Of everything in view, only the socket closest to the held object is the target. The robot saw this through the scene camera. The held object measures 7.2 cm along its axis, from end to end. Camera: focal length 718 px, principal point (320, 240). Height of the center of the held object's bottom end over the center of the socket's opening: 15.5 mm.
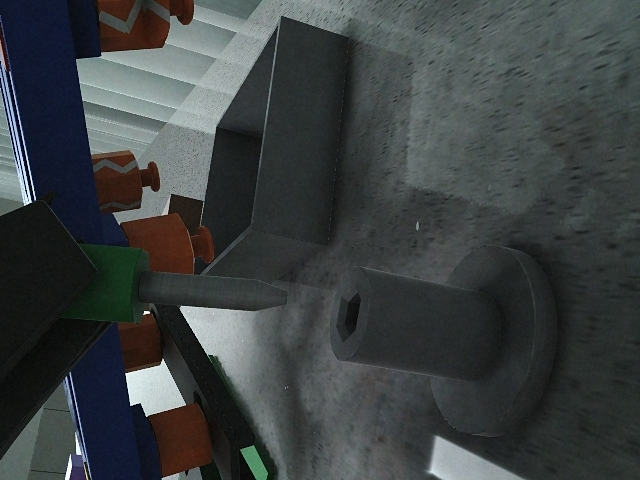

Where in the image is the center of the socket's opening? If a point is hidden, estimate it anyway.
(348, 313)
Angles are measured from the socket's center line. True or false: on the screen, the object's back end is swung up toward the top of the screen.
False
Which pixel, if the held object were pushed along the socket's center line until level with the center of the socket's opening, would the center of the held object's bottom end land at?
(351, 310)
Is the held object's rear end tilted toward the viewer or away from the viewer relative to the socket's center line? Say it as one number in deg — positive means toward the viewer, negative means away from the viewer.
-19
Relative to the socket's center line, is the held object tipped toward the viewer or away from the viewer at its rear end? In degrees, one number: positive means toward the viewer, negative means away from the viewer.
-19
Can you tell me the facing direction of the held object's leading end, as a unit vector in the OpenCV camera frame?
[1.00, 0.08, 0.02]
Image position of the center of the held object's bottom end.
(287, 297)
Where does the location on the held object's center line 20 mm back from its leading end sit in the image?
(196, 290)
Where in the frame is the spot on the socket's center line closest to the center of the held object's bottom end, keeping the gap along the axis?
(284, 301)
